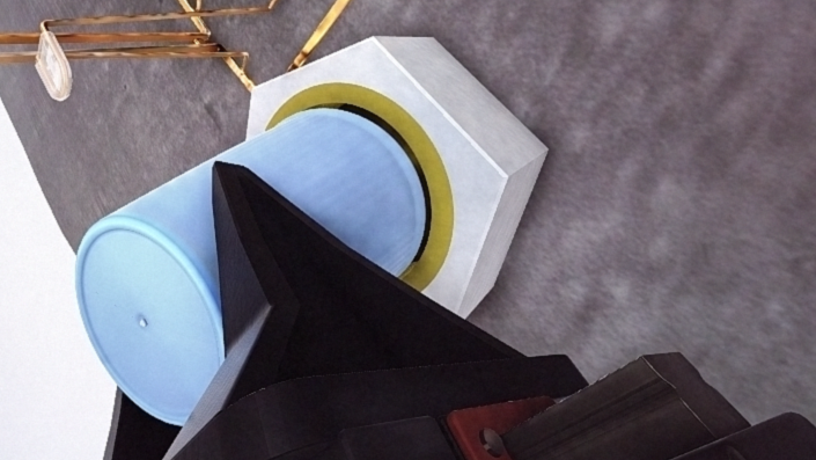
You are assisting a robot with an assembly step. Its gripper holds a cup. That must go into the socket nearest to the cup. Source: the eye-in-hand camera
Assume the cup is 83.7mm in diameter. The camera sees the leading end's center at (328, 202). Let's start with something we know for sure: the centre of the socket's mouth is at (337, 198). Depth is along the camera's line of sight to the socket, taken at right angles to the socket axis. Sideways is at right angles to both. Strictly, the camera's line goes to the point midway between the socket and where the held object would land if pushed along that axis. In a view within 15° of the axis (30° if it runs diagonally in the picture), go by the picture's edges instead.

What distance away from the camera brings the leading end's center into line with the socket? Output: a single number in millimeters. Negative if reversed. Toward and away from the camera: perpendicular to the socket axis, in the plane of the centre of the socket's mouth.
1
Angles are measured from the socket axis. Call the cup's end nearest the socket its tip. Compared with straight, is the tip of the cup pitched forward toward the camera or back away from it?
The tip is pitched back away from the camera.
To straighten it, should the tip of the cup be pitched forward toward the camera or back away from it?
The tip should be pitched forward toward the camera.
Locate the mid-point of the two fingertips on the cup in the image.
(182, 243)
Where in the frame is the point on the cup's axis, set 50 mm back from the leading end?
(266, 242)
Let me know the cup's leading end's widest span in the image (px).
193 px
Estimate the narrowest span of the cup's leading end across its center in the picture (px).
165 px
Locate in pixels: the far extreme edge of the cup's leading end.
(261, 232)
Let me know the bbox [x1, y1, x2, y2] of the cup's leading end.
[250, 108, 425, 291]
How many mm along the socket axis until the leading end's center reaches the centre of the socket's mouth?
8 mm
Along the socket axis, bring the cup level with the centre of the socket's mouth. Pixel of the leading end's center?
(338, 198)
